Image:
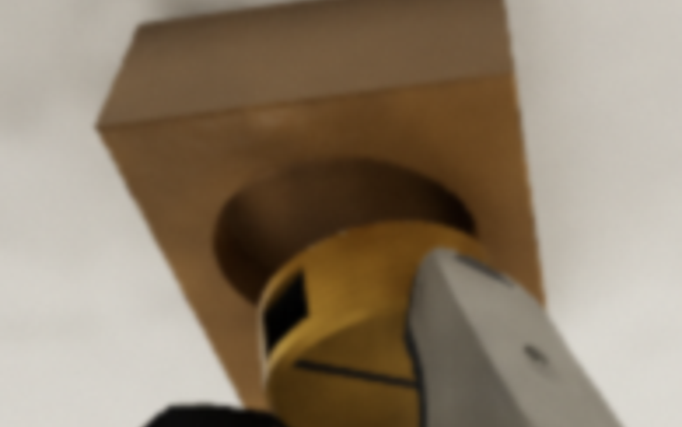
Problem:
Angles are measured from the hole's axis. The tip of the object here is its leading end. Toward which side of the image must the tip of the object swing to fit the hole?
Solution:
Right
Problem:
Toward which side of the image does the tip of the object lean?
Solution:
Left
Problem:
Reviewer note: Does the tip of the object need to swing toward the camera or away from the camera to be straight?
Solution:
The tip needs to swing 2.1° away from the camera.
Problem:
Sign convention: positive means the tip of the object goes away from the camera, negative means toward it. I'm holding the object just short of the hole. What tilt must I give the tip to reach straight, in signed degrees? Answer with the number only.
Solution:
2.1
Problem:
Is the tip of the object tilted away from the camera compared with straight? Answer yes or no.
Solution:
no
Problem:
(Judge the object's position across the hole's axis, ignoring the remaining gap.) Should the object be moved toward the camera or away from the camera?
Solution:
toward the camera
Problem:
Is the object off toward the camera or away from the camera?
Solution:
away from the camera
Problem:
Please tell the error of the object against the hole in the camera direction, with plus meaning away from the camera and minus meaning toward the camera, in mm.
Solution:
+2.5 mm
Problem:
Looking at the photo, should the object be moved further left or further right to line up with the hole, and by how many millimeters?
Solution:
Further left, 5.7 mm
